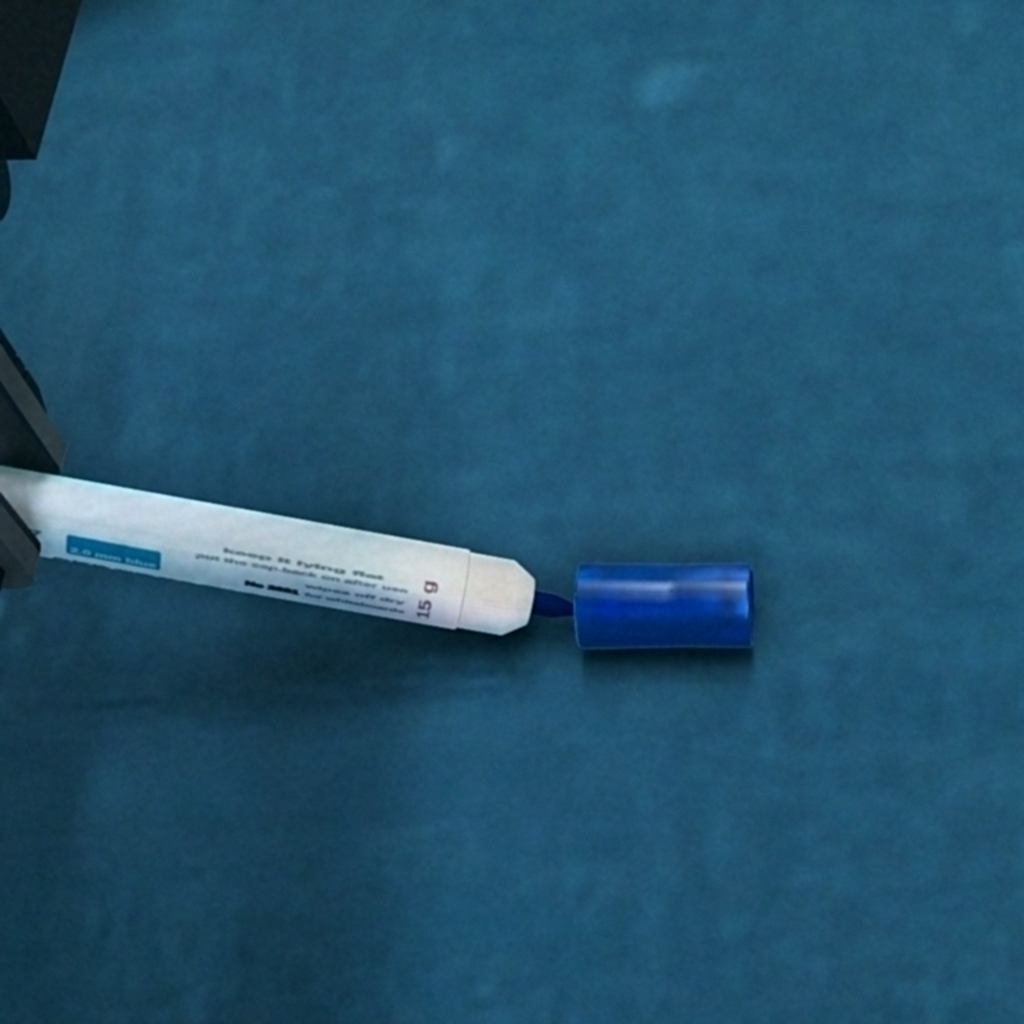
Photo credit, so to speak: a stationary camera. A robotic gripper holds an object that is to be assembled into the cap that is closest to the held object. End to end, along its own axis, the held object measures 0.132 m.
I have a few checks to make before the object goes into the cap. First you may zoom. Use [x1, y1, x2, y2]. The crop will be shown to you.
[440, 500, 650, 710]
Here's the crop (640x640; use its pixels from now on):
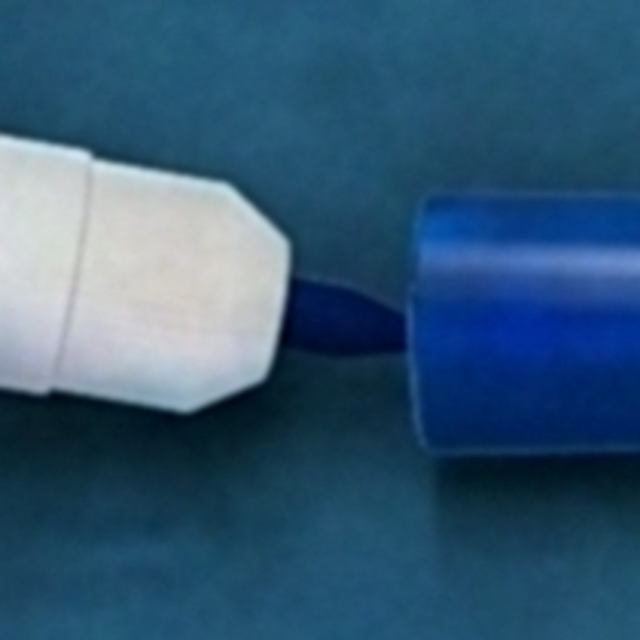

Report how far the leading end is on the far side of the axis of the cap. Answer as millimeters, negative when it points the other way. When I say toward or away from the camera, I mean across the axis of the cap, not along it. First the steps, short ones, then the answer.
Leading end at (412, 334), cap at (427, 322)
Gap along the axis ≈ 0.9 mm
Pushed straight in, it lands at (427, 334)
Its miss has a component of 0.8 px to the near side
Scale that way ≈ 2.51 px/mm
Offset = 0.8 / 2.51 = 0.3 mm
Answer: -0.3

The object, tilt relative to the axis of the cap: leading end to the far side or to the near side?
far side

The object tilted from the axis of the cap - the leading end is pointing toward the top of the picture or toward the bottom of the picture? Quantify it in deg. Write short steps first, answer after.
Leading end at (412, 334)
20 mm back along its center line: (70, 273)
If it were straight, that would be at (70, 336)
The difference has a component of 62.1 px toward the top of the picture
At about 17.38 px/mm, that's 62.1 / 17.38 = 3.6 mm
Its back end leans asin(3.6 / 20) = 10° that way, so its leading end points toward the bottom of the picture
Answer: 10 degrees down
